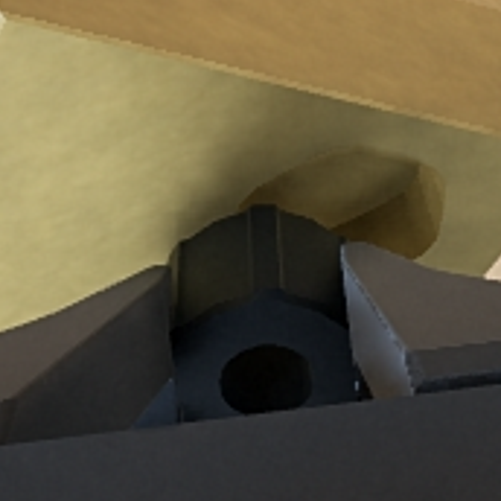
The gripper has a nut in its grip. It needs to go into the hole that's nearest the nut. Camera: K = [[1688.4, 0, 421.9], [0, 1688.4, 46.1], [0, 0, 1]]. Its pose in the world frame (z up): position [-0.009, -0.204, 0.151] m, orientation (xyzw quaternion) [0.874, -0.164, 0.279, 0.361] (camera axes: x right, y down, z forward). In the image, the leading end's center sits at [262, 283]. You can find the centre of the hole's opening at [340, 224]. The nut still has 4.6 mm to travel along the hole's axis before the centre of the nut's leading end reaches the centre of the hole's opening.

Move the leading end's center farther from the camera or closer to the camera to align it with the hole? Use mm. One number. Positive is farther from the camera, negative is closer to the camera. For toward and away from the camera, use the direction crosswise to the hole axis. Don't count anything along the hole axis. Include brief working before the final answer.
Leading end at [262, 283], hole at [340, 224]
Gap along the axis ≈ 4.6 mm
Pushed straight in, it lands at [255, 249]
Its miss has a component of 4.0 px farther from the camera
Scale that way ≈ 5.77 px/mm
Offset = 4.0 / 5.77 = 0.7 mm
=> -0.7
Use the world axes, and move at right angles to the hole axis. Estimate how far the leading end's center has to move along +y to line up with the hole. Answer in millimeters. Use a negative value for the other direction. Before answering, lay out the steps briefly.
Move right ≈ 9.5 mm, along [0.91, 0.00, 0.41]
Move farther from the camera ≈ -0.7 mm, along [0.00, -1.00, 0.01]
y: 9.5 × 0.0 + -0.7 × -1.0 = 0.7 mm
=> 0.7
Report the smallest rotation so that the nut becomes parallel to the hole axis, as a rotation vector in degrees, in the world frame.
[15, 5, 6]
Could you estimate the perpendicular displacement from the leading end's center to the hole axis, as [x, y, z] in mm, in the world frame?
[8.7, 0.7, 3.9]
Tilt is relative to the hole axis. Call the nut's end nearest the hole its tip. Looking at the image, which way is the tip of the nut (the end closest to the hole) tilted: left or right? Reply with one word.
right
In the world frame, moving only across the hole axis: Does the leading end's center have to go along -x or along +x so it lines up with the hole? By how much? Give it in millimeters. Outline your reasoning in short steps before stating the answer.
Move right ≈ 9.5 mm, along [0.91, 0.00, 0.41]
Move farther from the camera ≈ -0.7 mm, along [0.00, -1.00, 0.01]
x: 9.5 × 0.91 + -0.7 × 0.0 = 8.6 mm
=> 8.6 mm +x
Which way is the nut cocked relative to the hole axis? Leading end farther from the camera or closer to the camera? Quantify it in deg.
16° farther
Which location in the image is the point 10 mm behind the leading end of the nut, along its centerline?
[265, 343]
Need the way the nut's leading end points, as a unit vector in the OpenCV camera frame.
[-0.11, -0.49, 0.86]
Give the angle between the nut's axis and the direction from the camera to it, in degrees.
37
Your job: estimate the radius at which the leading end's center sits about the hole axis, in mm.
9.6
